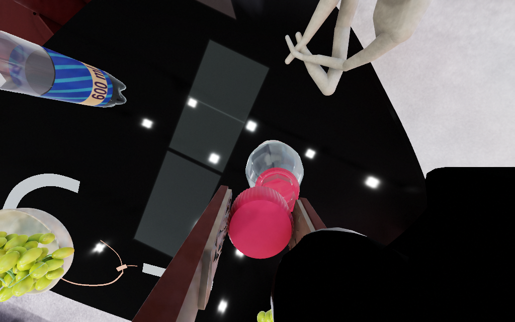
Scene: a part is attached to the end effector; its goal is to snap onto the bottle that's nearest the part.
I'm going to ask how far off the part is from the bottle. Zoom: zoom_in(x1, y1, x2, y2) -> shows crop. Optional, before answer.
zoom_in(220, 170, 350, 300)
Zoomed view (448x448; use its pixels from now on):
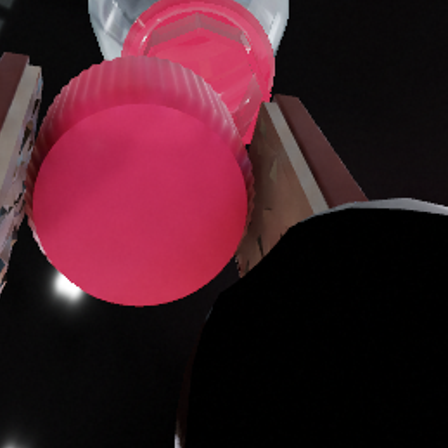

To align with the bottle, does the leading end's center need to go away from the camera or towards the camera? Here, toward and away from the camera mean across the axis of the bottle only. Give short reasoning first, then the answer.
Leading end at (137, 151), bottle at (200, 95)
Gap along the axis ≈ 17.7 mm
Pushed straight on, it lands at (142, 108)
Its miss has a component of 12.9 px away from the camera
Scale that way ≈ 5.3 px/mm
Offset = 12.9 / 5.3 = 2.4 mm
So: Towards

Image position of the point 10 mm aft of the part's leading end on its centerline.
(139, 183)

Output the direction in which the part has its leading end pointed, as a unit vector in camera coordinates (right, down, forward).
[0.00, -0.13, 0.99]
